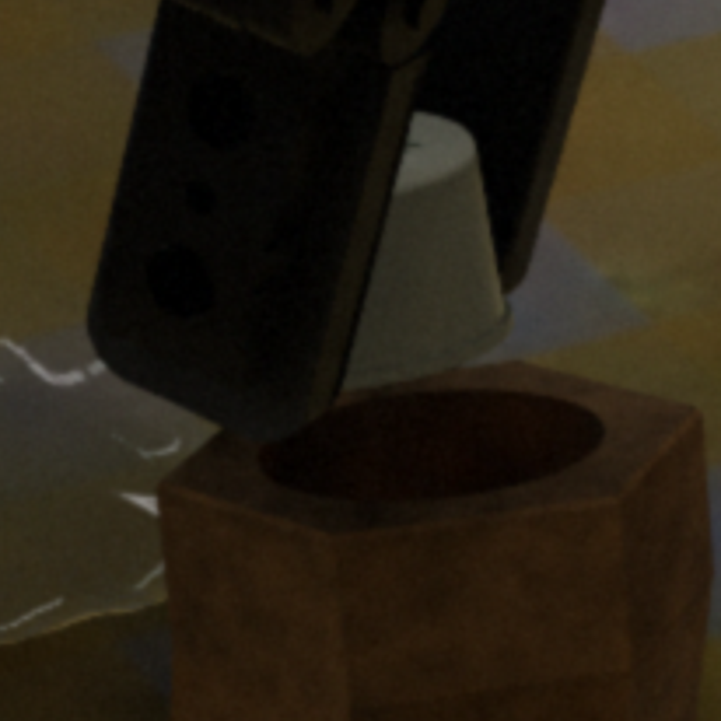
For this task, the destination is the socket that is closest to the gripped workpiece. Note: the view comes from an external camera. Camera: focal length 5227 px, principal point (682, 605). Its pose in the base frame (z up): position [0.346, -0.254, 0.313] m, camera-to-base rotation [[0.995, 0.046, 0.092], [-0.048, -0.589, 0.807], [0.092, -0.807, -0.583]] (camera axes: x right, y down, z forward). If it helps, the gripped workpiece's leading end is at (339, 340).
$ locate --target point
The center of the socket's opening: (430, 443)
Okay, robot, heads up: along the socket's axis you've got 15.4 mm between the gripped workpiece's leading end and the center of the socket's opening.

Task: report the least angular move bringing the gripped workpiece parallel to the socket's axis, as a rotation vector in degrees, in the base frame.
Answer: [0, 1, 0]
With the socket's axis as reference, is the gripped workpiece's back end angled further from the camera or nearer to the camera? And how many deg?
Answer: 0°
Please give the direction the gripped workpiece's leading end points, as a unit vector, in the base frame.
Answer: [0.16, -0.29, -0.94]
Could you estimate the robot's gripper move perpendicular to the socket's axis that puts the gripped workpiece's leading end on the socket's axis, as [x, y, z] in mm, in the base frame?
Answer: [7.2, 15.3, -3.4]
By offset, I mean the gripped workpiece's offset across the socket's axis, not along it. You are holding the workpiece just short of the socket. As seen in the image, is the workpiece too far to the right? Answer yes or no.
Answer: No
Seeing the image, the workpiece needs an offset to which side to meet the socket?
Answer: The right
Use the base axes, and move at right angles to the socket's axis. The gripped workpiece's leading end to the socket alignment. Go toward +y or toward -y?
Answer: +y
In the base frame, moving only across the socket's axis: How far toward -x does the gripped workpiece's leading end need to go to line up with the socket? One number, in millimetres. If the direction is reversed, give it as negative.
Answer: -7.2
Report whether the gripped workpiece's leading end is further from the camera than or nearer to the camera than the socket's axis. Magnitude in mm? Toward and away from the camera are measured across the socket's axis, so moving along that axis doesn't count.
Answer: nearer, 15.5 mm
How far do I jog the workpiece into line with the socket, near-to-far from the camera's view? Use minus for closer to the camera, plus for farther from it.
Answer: +15.5 mm
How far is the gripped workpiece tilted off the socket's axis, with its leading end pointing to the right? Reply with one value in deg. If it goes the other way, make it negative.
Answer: 1
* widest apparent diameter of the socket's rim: 348 px
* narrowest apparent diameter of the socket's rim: 107 px
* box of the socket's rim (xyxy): [257, 389, 604, 500]
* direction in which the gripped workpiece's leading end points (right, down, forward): [0.09, 0.94, 0.33]
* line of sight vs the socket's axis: 72°
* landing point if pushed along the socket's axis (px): (355, 503)
